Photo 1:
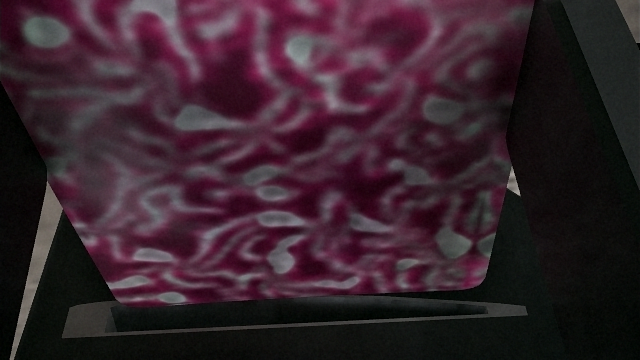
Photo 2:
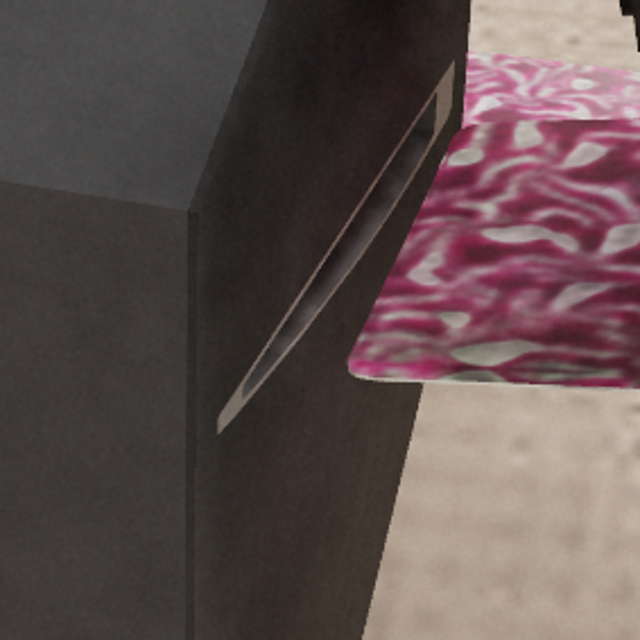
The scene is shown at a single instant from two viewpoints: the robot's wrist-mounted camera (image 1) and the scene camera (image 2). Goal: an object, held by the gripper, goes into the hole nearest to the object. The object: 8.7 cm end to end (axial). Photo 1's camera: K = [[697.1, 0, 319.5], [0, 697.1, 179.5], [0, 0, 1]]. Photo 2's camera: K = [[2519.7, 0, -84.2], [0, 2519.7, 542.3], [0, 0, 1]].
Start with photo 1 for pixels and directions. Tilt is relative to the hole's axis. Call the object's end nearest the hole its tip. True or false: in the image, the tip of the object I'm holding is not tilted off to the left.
True

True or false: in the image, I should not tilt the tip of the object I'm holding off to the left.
False

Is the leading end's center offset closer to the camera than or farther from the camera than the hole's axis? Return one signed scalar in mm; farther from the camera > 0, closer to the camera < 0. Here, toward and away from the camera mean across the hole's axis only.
-2

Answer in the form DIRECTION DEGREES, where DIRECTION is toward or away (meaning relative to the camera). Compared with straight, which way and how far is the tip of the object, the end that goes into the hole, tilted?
away 6

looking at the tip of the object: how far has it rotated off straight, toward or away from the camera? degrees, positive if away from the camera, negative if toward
+6°
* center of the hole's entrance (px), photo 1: x=300, y=307
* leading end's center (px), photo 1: x=301, y=297
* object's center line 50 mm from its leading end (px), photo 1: x=265, y=58
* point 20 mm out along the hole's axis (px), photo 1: x=300, y=228
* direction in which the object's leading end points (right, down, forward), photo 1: [0.06, 0.64, 0.77]
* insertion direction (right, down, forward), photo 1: [-0.03, 0.72, 0.69]
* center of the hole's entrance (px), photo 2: x=347, y=251
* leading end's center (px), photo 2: x=404, y=241
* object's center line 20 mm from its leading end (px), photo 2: x=604, y=246
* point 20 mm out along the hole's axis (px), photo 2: x=538, y=283
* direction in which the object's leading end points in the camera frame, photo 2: [-0.92, -0.07, 0.38]
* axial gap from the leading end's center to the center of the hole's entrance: 6 mm
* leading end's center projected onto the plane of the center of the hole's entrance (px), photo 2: x=347, y=232
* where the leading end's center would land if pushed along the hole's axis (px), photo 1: x=300, y=319
